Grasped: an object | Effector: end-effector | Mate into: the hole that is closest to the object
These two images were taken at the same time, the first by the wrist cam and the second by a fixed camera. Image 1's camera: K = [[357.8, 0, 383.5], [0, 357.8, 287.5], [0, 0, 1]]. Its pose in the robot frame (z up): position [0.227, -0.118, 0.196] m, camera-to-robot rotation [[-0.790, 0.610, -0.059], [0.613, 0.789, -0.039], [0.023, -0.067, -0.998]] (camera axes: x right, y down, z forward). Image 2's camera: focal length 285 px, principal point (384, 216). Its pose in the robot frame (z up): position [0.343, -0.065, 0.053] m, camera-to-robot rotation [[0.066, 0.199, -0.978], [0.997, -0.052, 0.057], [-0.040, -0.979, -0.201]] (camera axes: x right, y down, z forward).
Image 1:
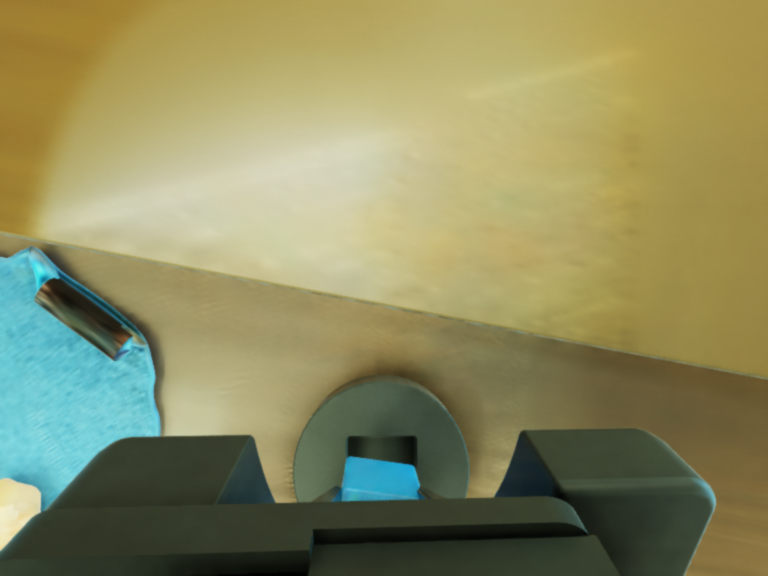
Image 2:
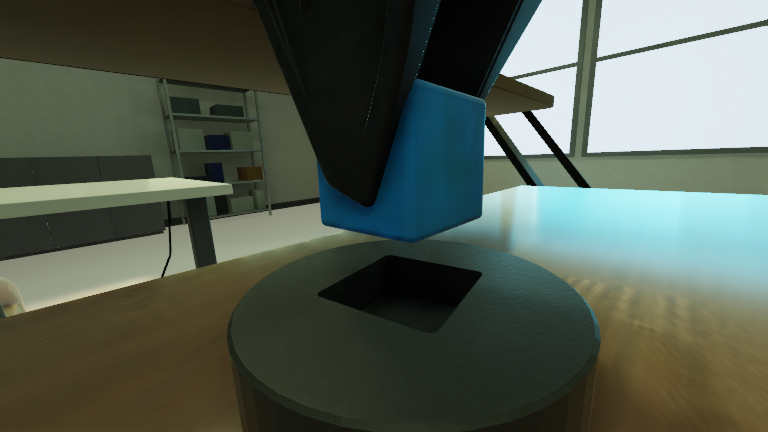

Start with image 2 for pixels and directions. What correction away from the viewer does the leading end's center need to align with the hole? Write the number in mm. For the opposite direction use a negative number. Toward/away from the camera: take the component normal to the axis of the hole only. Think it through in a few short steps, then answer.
Image 2: leading end at (402, 222), hole at (404, 282)
Image 1: leading end at (376, 493), hole at (381, 471)
Let g be the gap along the axis, d the offset away from image 2's camera, and s the offset to the right in image 2
s ≈ 0.1 mm
In image 2 it looks 14.7 mm out along the axis: 0.91 g + 0.42 d = 14.7
In image 1 it looks -2.7 mm across the axis (right is positive): 0.88 d + 0.48 s = -2.7
Solving: g = 17.6 mm, d = -3.1 mm
Final answer: +3.1
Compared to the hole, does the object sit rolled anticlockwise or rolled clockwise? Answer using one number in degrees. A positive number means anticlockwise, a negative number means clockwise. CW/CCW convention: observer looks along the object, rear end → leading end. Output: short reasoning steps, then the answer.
Across its leading end, its midline runs from (363, 216) to (454, 229)
Matched to the hole, that would run from (358, 217) to (459, 227)
So it's rolled about 9° clockwise
Final answer: -9
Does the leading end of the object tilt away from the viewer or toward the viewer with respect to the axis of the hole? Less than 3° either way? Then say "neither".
neither
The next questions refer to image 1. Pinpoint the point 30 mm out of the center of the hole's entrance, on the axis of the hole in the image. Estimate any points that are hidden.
(382, 504)
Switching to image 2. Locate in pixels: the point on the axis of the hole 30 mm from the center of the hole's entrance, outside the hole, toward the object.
(401, 171)
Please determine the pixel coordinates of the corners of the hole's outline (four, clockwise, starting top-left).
(313, 294), (388, 254), (484, 272), (434, 335)
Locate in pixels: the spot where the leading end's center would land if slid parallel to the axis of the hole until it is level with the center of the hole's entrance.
(404, 288)
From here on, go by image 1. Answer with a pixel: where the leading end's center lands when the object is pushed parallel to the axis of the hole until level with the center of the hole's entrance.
(376, 474)
